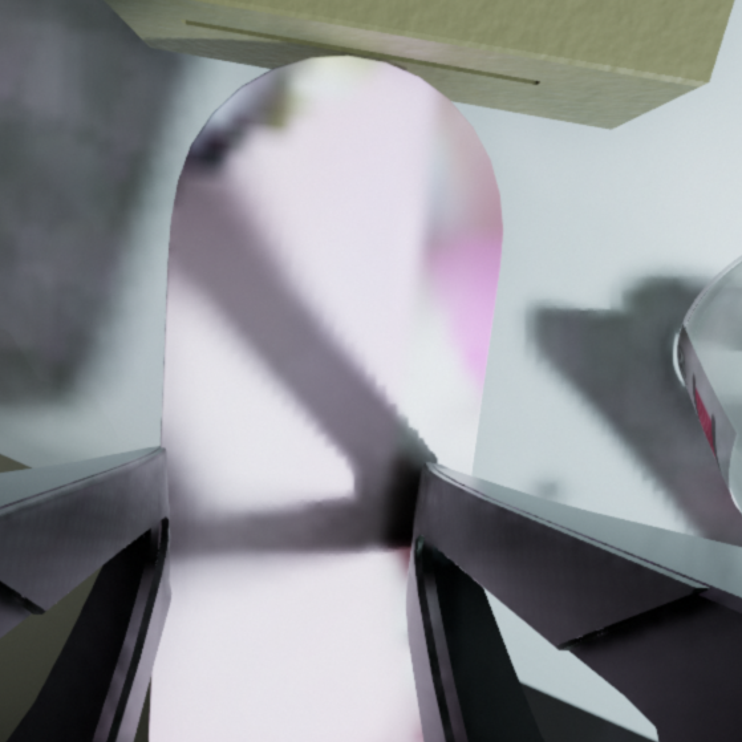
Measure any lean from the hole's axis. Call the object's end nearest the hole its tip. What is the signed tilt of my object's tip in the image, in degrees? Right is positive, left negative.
-7°
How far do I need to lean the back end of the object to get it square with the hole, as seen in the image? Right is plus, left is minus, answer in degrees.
-7°
